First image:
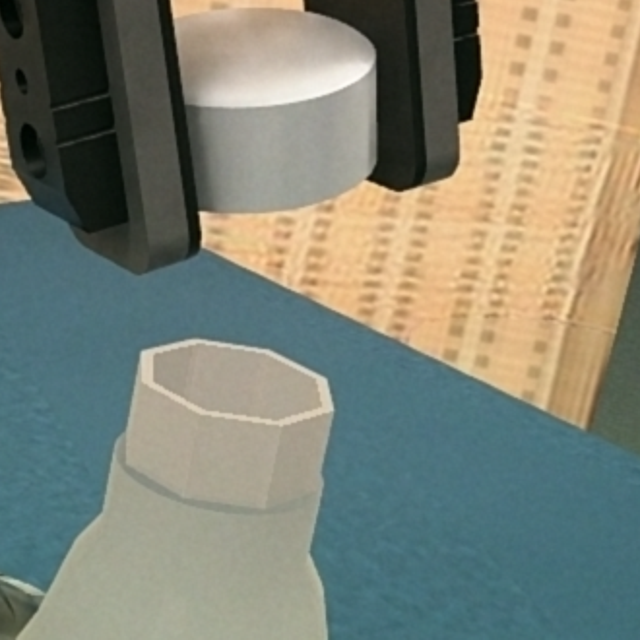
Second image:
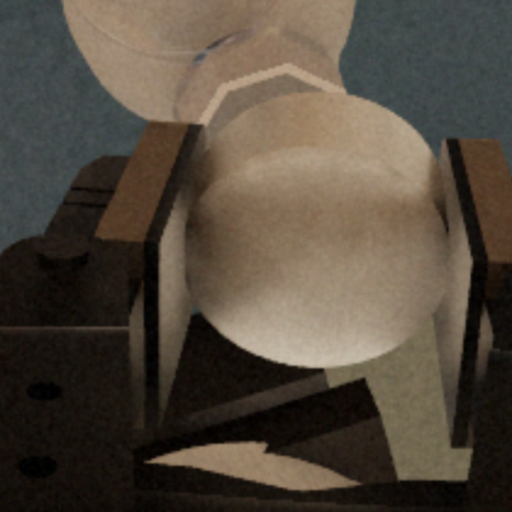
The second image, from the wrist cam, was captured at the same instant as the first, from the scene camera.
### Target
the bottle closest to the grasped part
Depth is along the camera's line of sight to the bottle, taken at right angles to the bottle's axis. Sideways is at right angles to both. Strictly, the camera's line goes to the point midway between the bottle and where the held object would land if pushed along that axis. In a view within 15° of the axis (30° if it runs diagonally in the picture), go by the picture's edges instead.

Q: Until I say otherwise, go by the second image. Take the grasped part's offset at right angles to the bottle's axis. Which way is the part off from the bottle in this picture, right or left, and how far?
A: Right, 2.3 mm
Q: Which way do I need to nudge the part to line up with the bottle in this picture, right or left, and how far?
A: Left, 2.3 mm
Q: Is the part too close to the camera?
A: Yes.
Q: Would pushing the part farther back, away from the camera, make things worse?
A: No
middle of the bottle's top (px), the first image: [236, 380]
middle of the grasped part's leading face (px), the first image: [249, 157]
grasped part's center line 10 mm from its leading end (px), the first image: [246, 80]
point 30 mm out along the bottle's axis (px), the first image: [283, 145]
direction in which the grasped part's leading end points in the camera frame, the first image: [0.02, 0.91, 0.42]
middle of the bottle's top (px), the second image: [274, 143]
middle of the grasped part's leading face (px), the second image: [319, 202]
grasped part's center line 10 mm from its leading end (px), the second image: [316, 248]
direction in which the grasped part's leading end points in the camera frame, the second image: [0.05, -0.35, 0.93]
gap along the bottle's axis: 26.4 mm
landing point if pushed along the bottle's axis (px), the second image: [275, 105]
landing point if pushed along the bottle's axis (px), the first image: [210, 360]
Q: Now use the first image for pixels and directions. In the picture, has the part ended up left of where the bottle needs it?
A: Yes
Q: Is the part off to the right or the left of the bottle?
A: It's off to the left.
